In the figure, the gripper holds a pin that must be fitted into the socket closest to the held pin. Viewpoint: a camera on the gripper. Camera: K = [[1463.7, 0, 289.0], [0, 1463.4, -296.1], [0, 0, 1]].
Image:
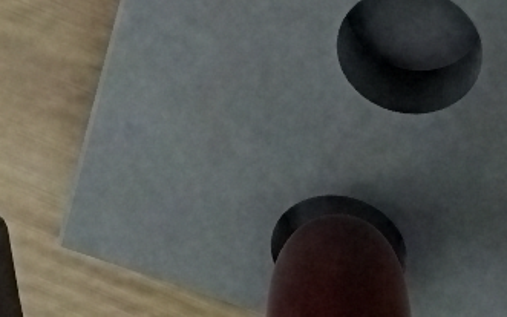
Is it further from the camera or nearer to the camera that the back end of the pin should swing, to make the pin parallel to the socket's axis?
Further
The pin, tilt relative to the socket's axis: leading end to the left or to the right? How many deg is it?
Left, 5°
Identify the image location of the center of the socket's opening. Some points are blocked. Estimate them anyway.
(338, 252)
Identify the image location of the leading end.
(337, 270)
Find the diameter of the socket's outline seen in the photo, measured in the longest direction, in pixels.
138 px
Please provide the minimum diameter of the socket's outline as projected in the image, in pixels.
111 px
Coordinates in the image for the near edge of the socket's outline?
(348, 197)
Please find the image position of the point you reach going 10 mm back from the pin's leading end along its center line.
(338, 302)
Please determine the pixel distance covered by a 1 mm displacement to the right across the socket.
7.1
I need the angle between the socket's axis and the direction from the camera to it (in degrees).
40°
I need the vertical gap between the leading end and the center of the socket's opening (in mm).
4.1 mm
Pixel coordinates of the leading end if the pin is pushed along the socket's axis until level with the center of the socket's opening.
(340, 250)
